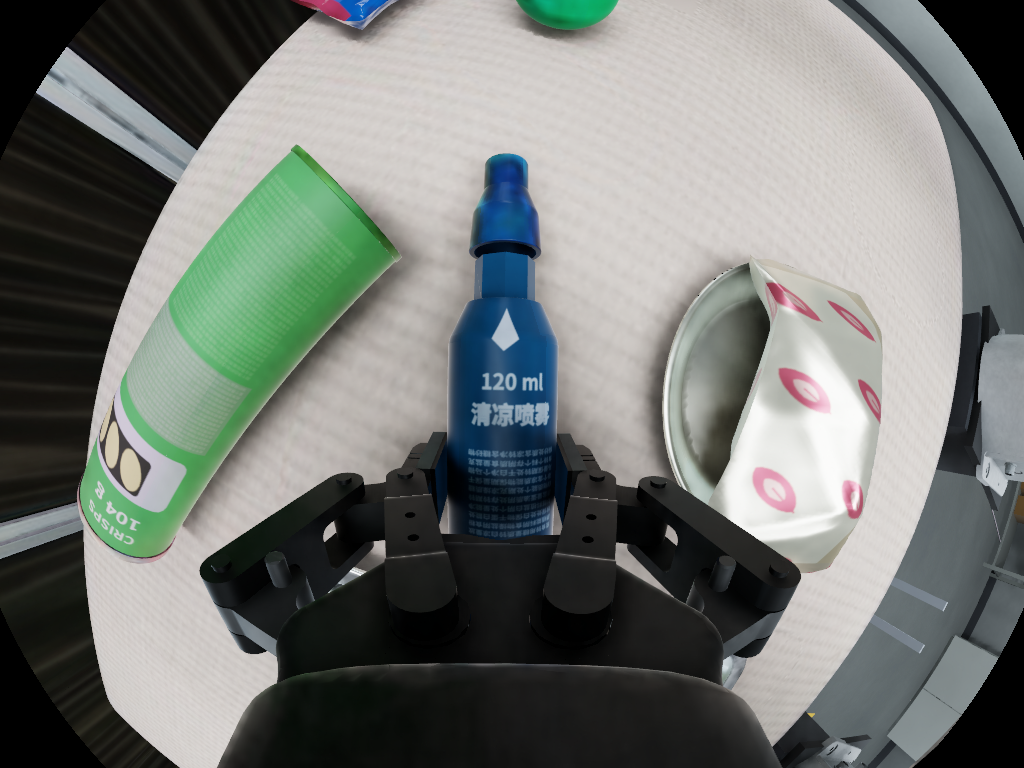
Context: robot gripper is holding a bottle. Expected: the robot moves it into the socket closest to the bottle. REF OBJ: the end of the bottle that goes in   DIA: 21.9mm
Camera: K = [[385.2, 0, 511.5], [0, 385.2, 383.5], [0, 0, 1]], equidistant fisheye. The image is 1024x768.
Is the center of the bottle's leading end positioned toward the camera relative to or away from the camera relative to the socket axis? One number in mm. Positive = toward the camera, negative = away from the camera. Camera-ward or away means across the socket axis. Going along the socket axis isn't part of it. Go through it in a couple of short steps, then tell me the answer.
Leading end at [505, 261], socket at [505, 253]
Gap along the axis ≈ 4.1 mm
Pushed straight in, it lands at [505, 251]
Its miss has a component of 1.4 px toward the camera
Scale that way ≈ 0.84 px/mm
Offset = 1.4 / 0.84 = 1.7 mm
Final answer: 1.7

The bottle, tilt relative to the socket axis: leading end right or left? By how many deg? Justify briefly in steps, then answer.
Leading end at [505, 261]
50 mm back along its center line: [502, 388]
If it were straight, that would be at [503, 388]
The difference has a component of 1.0 px left
At about 2.62 px/mm, that's 1.0 / 2.62 = 0.4 mm
Its rear end leans asin(0.4 / 50) = 0° that way
Final answer: 0°
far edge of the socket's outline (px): [504, 262]
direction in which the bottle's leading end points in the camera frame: [0.02, -1.00, -0.01]
